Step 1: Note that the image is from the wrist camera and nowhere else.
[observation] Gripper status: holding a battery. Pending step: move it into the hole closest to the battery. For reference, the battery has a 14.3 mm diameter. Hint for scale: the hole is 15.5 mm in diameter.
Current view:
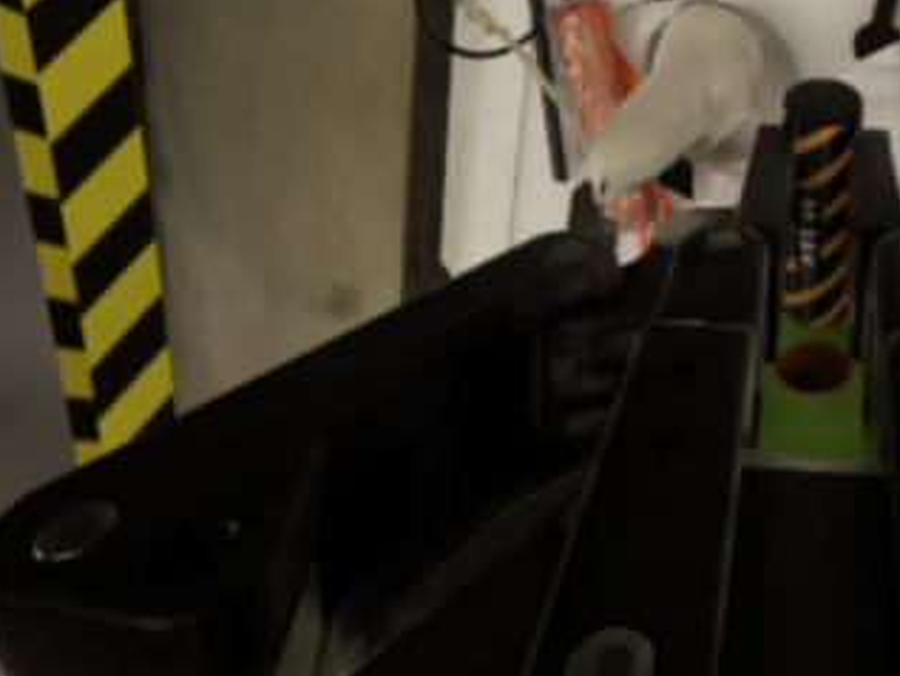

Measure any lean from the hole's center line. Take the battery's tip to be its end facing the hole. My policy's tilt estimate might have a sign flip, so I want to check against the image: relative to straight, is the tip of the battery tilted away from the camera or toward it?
The tip is tilted away from the camera.
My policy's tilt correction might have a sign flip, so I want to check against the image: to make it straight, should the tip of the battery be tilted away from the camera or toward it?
The tip should be tilted toward the camera.
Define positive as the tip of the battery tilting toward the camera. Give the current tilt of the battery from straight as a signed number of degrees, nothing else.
-13
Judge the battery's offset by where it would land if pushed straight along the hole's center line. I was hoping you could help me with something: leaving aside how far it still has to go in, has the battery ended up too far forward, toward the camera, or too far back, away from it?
forward
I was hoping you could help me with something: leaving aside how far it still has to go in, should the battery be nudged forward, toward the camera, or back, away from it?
back
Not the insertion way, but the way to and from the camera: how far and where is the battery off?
4 mm too close to the camera
